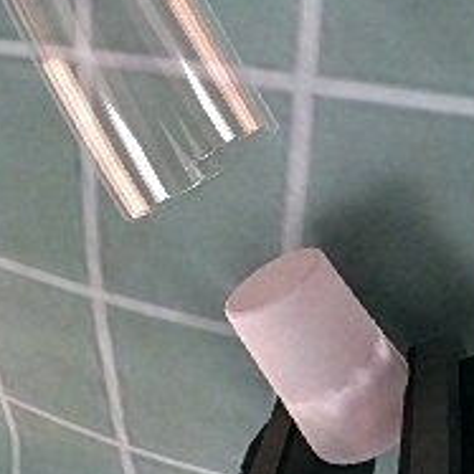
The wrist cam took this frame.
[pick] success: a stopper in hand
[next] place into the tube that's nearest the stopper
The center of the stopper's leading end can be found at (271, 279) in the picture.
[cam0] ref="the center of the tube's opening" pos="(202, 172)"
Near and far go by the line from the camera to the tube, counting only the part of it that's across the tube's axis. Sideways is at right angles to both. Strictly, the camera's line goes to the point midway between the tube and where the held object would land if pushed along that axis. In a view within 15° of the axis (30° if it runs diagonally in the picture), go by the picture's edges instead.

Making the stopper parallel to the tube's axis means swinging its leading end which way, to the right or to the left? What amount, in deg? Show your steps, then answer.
Leading end at (271, 279)
20 mm back along its center line: (343, 382)
If it were straight, that would be at (342, 382)
The difference has a component of 0.5 px to the right
At about 6.68 px/mm, that's 0.5 / 6.68 = 0.1 mm
Its rear end leans asin(0.1 / 20) = 0° that way
Final answer: 0°
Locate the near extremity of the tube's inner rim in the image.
(207, 182)
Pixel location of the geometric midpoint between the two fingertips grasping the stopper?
(388, 425)
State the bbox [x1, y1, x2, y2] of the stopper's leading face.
[222, 245, 321, 315]
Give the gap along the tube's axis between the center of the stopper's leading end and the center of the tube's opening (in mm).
18.7
